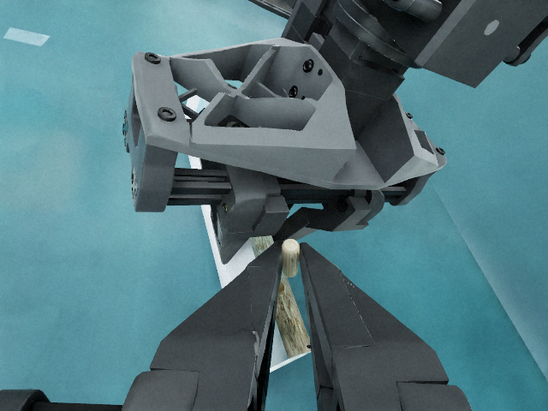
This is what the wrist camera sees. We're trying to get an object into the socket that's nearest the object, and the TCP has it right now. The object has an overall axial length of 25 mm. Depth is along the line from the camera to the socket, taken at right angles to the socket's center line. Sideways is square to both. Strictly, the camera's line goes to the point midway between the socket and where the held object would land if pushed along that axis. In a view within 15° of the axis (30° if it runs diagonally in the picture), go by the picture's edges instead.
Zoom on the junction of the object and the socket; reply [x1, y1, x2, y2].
[240, 190, 360, 310]
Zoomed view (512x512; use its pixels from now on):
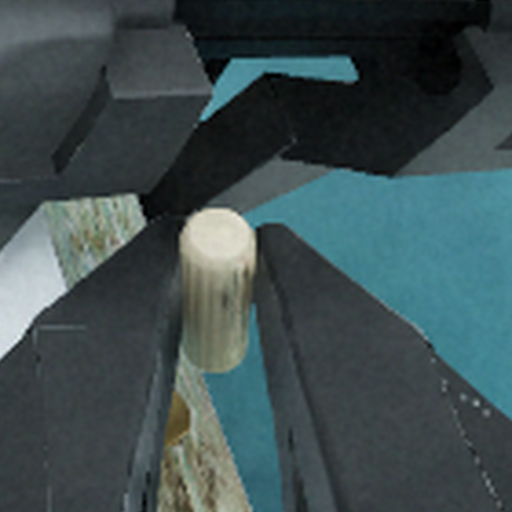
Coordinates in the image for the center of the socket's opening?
[163, 414]
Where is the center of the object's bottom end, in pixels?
[213, 350]
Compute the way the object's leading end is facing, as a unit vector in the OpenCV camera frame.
[0.02, 0.66, 0.75]
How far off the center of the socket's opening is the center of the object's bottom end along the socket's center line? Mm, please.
17.6 mm
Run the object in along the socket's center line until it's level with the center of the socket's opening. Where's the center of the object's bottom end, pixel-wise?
[147, 411]
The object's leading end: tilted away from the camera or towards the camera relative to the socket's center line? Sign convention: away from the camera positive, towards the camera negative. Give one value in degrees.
18
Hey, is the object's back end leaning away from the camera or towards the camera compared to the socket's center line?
towards
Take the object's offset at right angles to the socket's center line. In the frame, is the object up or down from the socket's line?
It's up from the line in the frame.
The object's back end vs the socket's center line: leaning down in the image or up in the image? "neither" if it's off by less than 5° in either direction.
up
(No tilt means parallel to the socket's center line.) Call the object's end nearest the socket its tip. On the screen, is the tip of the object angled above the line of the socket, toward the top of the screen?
No
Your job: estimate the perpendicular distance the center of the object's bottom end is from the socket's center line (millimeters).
2.2 mm
